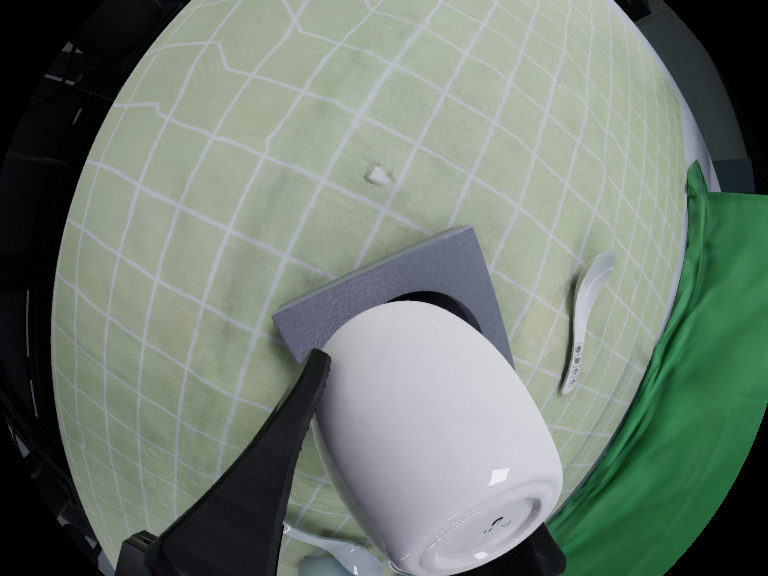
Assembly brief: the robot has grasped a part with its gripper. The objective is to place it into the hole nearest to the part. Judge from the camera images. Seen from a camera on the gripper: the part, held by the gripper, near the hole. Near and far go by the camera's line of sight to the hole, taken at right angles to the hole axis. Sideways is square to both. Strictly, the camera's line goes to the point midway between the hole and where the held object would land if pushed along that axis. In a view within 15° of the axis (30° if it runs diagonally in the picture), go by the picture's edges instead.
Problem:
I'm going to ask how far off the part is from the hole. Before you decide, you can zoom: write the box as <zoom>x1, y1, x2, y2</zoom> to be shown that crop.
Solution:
<zoom>150, 156, 570, 576</zoom>
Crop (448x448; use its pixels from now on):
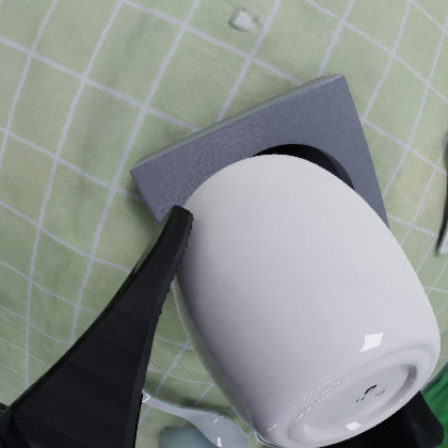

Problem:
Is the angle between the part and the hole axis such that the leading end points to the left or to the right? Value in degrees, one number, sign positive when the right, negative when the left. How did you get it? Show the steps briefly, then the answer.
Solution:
Leading end at (268, 248)
50 mm back along its center line: (319, 332)
If it were straight, that would be at (313, 334)
The difference has a component of 6.0 px to the right
At about 3.82 px/mm, that's 6.0 / 3.82 = 1.6 mm
Its back end leans asin(1.6 / 50) = 2° that way, so its leading end points to the left
=> -2

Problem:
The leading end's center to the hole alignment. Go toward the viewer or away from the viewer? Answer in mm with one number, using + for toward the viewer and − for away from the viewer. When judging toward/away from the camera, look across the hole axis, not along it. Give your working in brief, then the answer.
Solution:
Leading end at (268, 248), hole at (289, 222)
Gap along the axis ≈ 25.5 mm
Pushed straight in, it lands at (255, 222)
Its miss has a component of 17.3 px toward the viewer
Scale that way ≈ 1.79 px/mm
Offset = 17.3 / 1.79 = 9.7 mm
=> -9.7
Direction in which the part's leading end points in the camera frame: [-0.21, -0.14, 0.97]
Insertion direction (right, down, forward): [-0.18, -0.15, 0.97]
